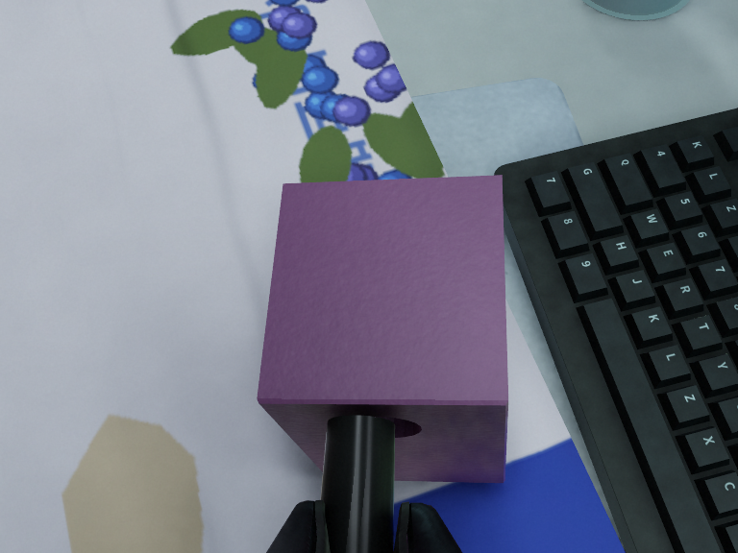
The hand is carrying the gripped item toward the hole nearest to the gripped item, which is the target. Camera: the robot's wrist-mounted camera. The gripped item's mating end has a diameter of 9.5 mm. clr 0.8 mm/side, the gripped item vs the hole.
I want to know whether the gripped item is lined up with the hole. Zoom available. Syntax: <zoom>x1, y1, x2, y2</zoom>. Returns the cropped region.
<zoom>220, 263, 510, 553</zoom>
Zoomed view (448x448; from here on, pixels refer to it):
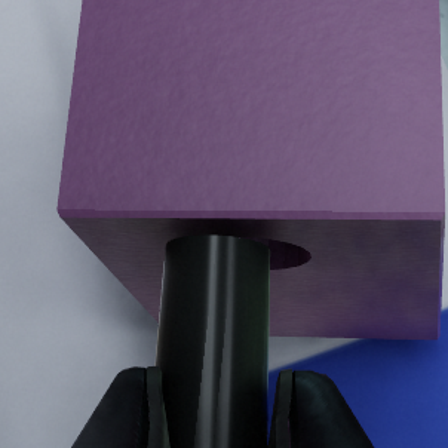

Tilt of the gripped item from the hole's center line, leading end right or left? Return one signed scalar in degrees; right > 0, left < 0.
-0.4

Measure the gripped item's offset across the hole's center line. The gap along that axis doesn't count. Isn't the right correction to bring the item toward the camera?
No

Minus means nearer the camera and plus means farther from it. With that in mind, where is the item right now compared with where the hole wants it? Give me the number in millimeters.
-5.7 mm

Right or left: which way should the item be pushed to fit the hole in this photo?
It should be pushed to the right.

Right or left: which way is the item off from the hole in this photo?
It's off to the left.

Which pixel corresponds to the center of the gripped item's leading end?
[217, 248]

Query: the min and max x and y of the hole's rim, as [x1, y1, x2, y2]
[188, 237, 311, 270]

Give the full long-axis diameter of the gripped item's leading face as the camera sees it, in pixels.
106 px

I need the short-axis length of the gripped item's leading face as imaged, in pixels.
25 px

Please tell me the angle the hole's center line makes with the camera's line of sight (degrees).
75.0°

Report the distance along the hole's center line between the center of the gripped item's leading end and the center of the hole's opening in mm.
1.1 mm

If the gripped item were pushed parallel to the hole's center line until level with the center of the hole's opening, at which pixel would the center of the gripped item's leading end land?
[218, 235]

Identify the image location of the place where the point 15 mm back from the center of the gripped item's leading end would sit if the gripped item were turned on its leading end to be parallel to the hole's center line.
[207, 431]

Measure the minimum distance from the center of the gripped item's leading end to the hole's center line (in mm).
6.4 mm
